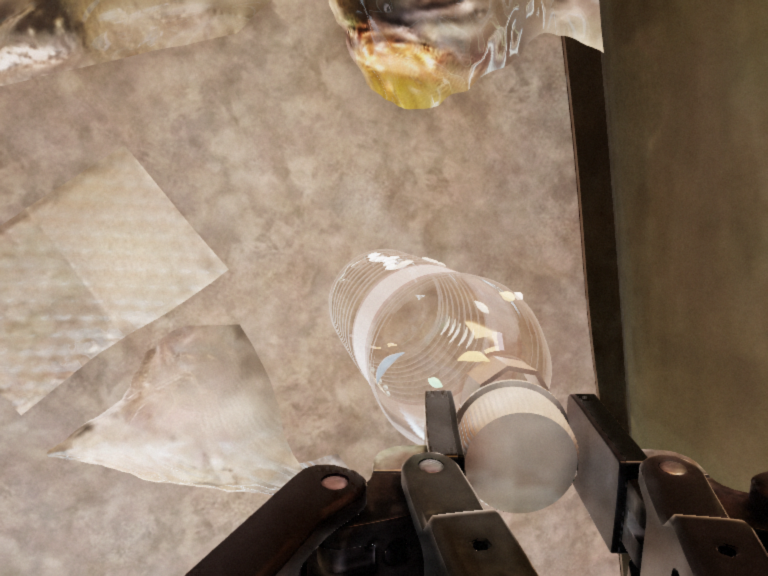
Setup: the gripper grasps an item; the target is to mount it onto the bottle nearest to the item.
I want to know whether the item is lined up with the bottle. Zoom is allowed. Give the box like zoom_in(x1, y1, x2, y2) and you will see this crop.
zoom_in(400, 270, 650, 520)
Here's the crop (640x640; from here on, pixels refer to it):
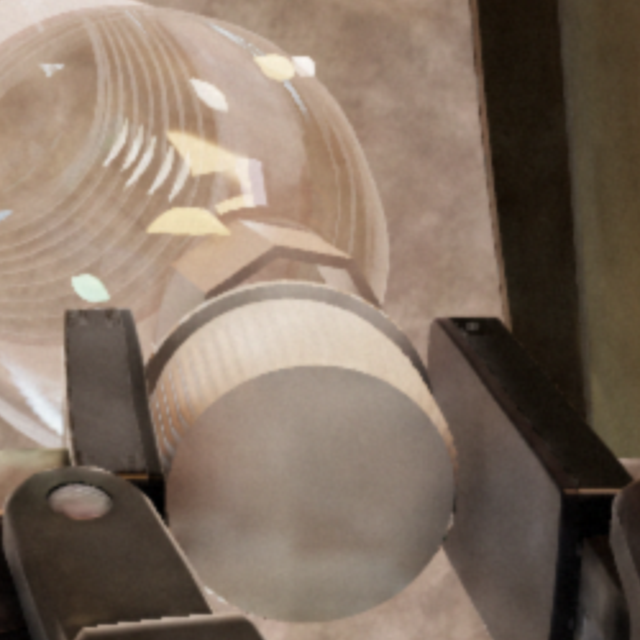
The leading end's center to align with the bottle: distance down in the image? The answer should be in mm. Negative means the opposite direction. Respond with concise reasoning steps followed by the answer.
Leading end at (281, 418), bottle at (290, 350)
Gap along the axis ≈ 12.4 mm
Pushed straight on, it lands at (237, 378)
Its miss has a component of 24.0 px down in the image
Scale that way ≈ 8.74 px/mm
Offset = 24.0 / 8.74 = 2.7 mm
Answer: -2.7
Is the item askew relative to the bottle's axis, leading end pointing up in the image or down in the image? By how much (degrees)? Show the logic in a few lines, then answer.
Leading end at (281, 418)
10 mm back along its center line: (299, 467)
If it were straight, that would be at (322, 455)
The difference has a component of 10.5 px down in the image
At about 9.92 px/mm, that's 10.5 / 9.92 = 1.1 mm
Its rear end leans asin(1.1 / 10) = 6° that way, so its leading end points up in the image
Answer: Up, 6°
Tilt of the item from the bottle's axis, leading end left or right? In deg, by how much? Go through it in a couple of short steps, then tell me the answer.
Leading end at (281, 418)
10 mm back along its center line: (299, 467)
If it were straight, that would be at (322, 455)
The difference has a component of 21.5 px left
At about 9.76 px/mm, that's 21.5 / 9.76 = 2.2 mm
Its rear end leans asin(2.2 / 10) = 13° that way, so its leading end points right
Answer: Right, 13°
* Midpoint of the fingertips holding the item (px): (277, 402)
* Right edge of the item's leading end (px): (431, 423)
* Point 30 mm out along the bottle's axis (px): (420, 453)
